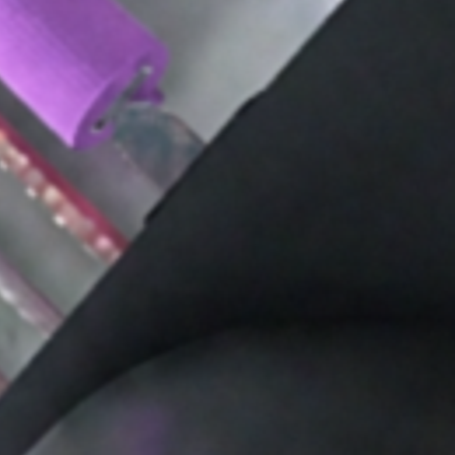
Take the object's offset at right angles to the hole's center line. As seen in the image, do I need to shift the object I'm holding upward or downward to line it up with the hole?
upward
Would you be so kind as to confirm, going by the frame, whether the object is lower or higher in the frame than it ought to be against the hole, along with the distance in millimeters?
Lower, 2 mm
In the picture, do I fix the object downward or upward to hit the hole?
Fix it upward in the picture.
